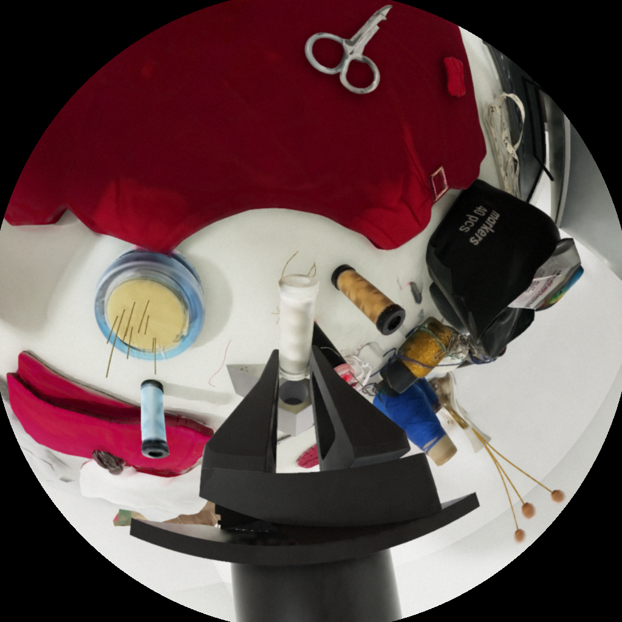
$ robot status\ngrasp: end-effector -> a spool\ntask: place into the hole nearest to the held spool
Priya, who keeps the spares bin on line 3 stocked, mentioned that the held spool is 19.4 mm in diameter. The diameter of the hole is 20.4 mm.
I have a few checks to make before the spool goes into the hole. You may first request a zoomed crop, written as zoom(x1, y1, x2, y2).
zoom(170, 260, 370, 460)
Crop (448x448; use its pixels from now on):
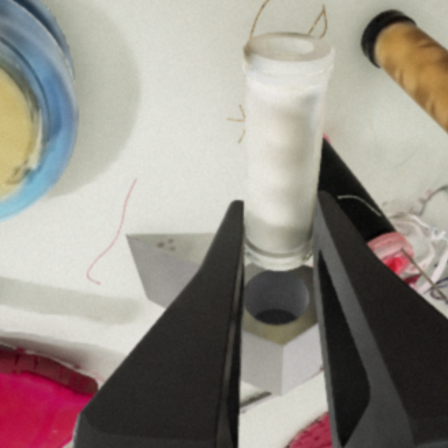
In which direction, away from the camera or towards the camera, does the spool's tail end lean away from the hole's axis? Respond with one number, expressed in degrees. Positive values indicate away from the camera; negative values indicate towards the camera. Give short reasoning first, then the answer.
Leading end at (278, 246)
50 mm back along its center line: (287, 76)
If it were straight, that would be at (282, 94)
The difference has a component of 21.3 px away from the camera
At about 2.67 px/mm, that's 21.3 / 2.67 = 8.0 mm
Its tail end leans asin(8.0 / 50) = 9° that way, so its leading end points towards the camera
Final answer: 9
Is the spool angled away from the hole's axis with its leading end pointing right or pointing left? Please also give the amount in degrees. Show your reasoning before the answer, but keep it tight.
Leading end at (278, 246)
50 mm back along its center line: (287, 76)
If it were straight, that would be at (282, 94)
The difference has a component of 3.9 px right
At about 4.78 px/mm, that's 3.9 / 4.78 = 0.8 mm
Its tail end leans asin(0.8 / 50) = 1° that way, so its leading end points left
Final answer: left, 1 degree
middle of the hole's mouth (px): (275, 296)
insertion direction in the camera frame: [-0.07, 0.79, 0.60]
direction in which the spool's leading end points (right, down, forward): [-0.08, 0.88, 0.47]
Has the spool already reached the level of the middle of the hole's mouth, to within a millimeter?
no
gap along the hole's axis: 25.4 mm
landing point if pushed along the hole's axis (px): (277, 295)
